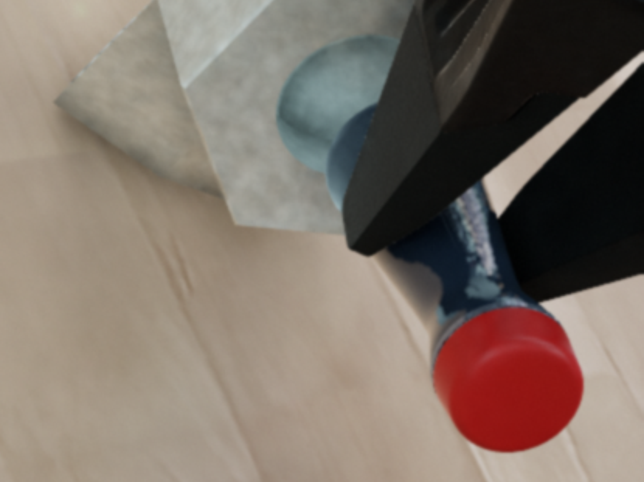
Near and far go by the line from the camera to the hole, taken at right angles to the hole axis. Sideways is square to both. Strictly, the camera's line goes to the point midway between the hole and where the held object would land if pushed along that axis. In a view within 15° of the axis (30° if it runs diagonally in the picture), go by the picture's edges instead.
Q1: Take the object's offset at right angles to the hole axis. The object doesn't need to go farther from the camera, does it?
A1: No, it doesn't.
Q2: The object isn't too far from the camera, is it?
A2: Yes, it is.
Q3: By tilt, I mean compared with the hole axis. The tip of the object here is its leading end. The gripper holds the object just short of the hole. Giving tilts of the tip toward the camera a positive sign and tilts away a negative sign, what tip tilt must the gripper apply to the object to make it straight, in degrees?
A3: +4°
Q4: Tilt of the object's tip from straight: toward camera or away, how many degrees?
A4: Away, 4°
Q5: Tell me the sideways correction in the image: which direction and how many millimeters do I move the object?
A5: Left, 2.4 mm
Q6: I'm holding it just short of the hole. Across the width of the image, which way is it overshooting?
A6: To the right.
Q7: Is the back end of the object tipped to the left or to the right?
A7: right
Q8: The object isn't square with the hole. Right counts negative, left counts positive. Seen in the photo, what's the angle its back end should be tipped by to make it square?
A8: 3°
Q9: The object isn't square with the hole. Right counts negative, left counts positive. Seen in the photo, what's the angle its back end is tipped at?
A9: -3°
